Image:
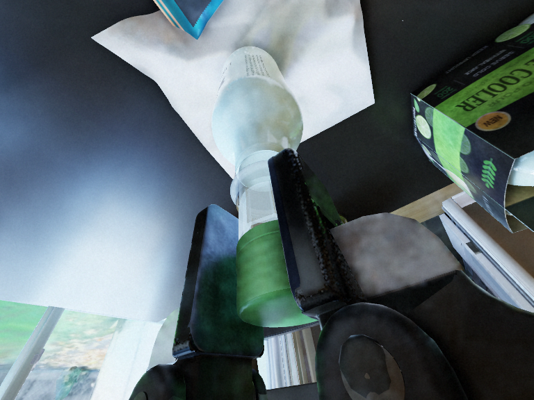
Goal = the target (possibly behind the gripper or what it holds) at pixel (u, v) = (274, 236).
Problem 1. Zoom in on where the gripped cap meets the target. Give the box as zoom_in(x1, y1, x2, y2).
zoom_in(180, 170, 370, 360)
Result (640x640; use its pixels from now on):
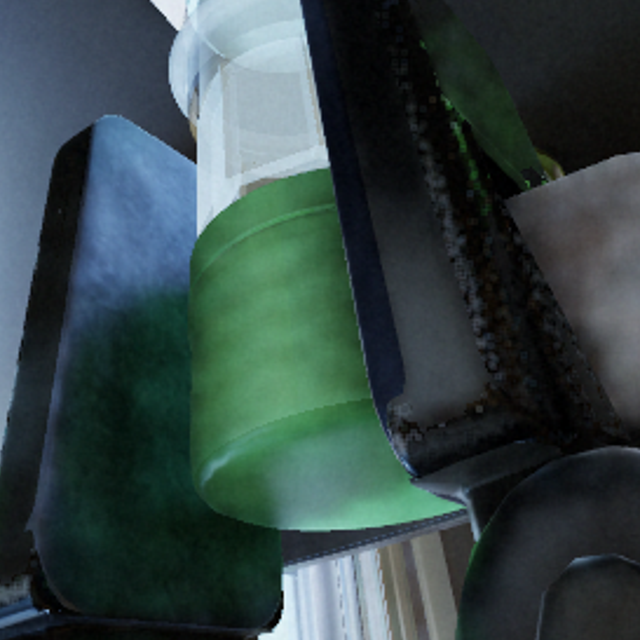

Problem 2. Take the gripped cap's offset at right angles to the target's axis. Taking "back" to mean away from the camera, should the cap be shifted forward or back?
forward

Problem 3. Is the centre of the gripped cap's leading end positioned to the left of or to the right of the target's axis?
Right

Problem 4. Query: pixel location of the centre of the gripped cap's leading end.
(342, 261)

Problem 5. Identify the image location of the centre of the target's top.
(317, 224)

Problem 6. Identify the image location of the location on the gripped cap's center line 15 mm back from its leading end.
(372, 445)

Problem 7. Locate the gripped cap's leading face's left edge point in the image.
(193, 283)

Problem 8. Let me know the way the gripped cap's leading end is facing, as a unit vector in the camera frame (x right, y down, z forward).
[-0.09, -0.70, 0.71]

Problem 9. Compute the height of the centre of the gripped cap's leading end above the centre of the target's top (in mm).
2.9 mm

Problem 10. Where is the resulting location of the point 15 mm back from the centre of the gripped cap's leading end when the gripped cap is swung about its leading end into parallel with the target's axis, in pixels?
(374, 446)

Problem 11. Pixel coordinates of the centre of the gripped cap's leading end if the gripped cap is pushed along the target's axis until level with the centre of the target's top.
(337, 232)

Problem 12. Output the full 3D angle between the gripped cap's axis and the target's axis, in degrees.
1 deg
